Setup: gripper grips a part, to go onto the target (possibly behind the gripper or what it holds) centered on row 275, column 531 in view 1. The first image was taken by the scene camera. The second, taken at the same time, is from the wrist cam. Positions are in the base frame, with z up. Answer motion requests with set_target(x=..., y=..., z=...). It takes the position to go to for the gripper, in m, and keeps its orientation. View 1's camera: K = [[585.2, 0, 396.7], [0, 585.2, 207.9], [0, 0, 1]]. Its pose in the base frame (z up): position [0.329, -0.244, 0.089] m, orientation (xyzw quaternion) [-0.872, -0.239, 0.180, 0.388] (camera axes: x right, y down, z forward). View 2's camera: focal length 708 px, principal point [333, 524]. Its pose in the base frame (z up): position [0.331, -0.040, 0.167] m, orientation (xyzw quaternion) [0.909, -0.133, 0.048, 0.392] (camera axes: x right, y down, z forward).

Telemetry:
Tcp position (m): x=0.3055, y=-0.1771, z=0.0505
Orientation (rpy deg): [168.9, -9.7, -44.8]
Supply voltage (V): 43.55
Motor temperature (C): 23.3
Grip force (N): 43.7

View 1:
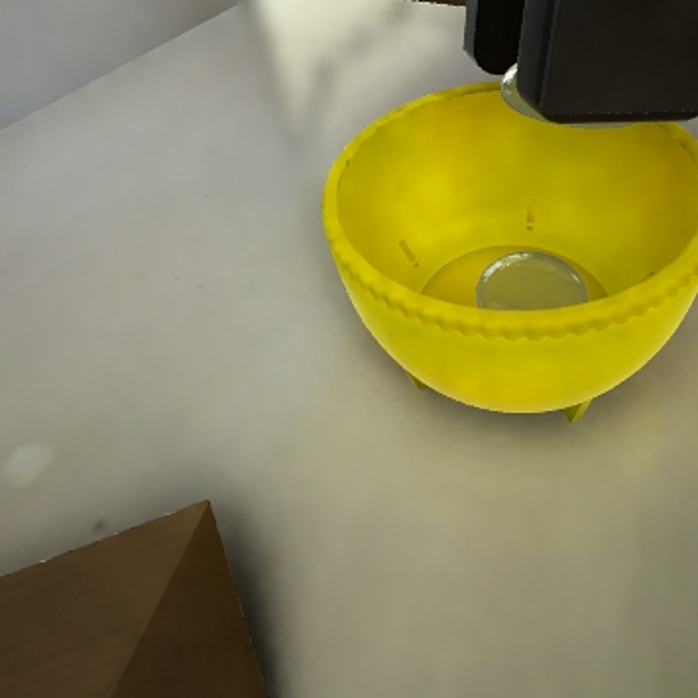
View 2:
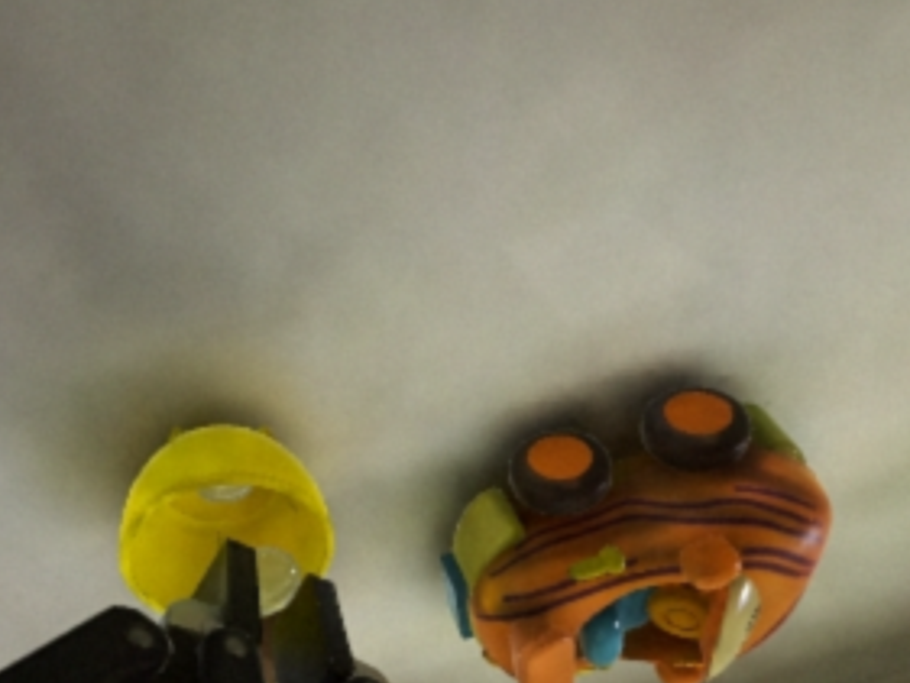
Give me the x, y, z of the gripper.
x=0.3055, y=-0.1771, z=0.0505

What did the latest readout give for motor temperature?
23.3 C

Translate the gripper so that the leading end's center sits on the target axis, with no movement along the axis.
set_target(x=0.2995, y=-0.1758, z=0.0505)
